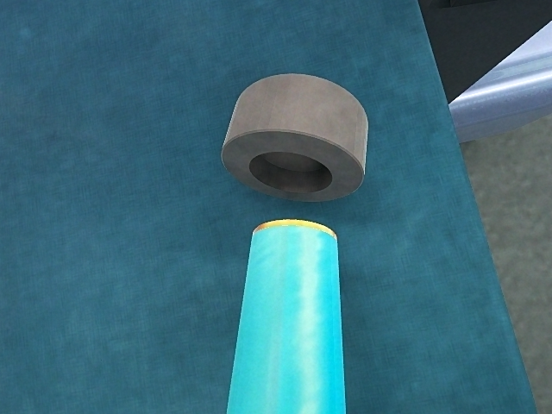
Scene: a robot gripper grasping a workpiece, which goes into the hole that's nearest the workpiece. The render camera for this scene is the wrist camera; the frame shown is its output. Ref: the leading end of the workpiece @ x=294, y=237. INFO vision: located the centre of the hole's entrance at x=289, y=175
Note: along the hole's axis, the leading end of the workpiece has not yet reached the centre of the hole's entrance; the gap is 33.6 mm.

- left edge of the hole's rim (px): x=249, y=168
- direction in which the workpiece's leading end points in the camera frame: [0.08, -0.86, 0.49]
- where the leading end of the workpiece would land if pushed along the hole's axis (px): x=304, y=178
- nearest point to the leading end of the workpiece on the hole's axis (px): x=278, y=234

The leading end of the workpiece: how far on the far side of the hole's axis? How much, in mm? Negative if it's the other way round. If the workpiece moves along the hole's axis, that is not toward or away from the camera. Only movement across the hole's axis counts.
0

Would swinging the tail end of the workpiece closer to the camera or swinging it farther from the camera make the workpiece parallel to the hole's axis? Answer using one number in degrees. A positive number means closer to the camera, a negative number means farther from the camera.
-11.0

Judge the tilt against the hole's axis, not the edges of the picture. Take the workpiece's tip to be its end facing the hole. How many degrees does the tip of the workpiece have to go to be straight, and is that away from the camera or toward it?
11.0°, toward the camera

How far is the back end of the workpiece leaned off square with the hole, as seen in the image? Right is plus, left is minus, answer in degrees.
5.8°

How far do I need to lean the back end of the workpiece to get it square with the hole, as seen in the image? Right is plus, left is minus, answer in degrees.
-5.8°
